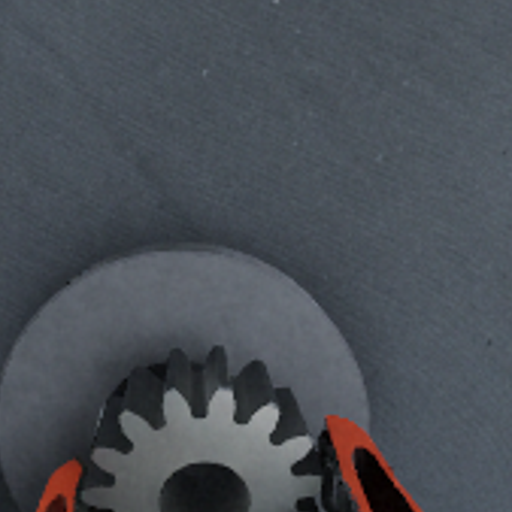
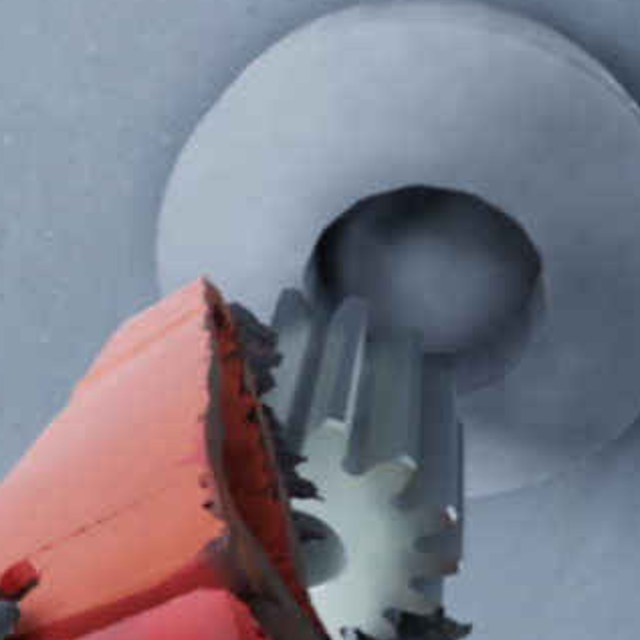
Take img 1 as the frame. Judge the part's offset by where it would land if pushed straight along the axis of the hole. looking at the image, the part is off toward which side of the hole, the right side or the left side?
the right side

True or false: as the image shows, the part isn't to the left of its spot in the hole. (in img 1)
True

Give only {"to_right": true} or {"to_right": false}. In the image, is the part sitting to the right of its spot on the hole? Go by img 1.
{"to_right": true}

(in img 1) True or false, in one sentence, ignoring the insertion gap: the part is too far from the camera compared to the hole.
False, it is not too far from the camera.
